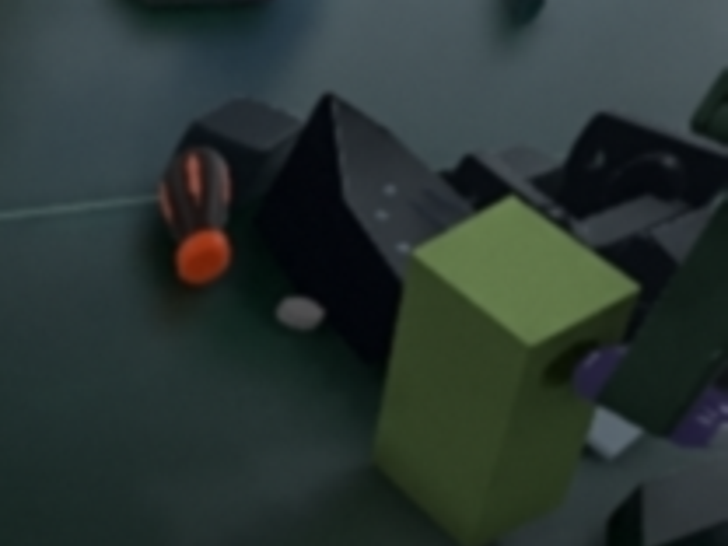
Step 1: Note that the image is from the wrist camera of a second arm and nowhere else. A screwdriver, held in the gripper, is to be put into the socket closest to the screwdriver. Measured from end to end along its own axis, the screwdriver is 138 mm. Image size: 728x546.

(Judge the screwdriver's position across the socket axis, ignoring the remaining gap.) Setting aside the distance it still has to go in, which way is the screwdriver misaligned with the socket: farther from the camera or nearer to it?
Farther
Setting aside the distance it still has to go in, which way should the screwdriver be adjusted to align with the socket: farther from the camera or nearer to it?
Nearer
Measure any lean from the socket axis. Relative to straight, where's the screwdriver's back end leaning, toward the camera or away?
It's leaning toward the camera.
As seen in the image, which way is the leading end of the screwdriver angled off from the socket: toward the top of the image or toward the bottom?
bottom
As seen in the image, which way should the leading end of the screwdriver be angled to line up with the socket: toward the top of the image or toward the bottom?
top
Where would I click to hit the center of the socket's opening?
(568, 364)
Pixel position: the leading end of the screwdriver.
(589, 365)
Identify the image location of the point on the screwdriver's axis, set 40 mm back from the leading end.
(703, 420)
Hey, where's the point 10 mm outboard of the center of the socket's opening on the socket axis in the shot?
(591, 383)
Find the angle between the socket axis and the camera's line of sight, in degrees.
61°
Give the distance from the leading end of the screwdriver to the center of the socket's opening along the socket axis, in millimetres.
0.9 mm
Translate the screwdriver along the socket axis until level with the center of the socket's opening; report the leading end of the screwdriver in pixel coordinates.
(587, 363)
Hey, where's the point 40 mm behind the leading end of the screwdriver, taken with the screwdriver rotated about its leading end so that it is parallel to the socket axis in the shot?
(687, 440)
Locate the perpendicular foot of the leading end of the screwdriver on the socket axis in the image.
(570, 366)
